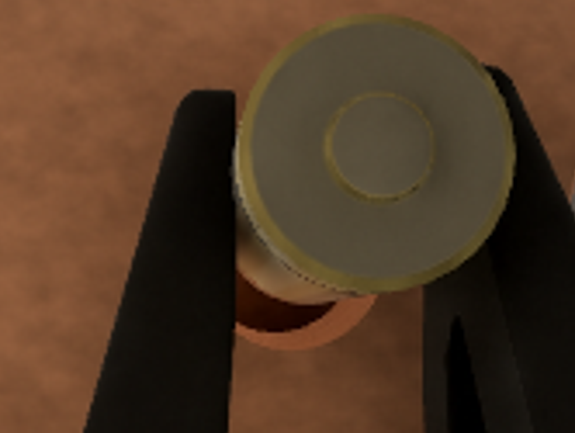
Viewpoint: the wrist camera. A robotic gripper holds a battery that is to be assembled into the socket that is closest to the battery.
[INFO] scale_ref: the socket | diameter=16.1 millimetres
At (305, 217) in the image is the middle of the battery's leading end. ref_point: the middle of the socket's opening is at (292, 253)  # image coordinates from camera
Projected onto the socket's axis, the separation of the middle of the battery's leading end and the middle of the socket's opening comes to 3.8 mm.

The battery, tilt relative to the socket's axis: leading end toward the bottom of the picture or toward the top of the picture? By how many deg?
down, 4 degrees
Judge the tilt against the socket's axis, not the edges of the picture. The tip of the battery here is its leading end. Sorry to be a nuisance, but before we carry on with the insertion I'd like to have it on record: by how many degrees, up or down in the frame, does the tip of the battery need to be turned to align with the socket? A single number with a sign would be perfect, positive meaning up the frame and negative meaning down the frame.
+4°
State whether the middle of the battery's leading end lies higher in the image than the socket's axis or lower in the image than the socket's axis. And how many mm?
higher, 3.0 mm
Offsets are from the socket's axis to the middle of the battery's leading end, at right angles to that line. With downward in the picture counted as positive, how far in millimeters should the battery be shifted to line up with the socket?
+3.0 mm
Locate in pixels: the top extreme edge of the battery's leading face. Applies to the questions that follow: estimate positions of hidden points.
(305, 131)
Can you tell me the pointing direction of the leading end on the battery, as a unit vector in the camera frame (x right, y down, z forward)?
[-0.07, 0.20, 0.98]
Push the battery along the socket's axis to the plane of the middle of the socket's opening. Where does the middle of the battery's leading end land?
(302, 217)
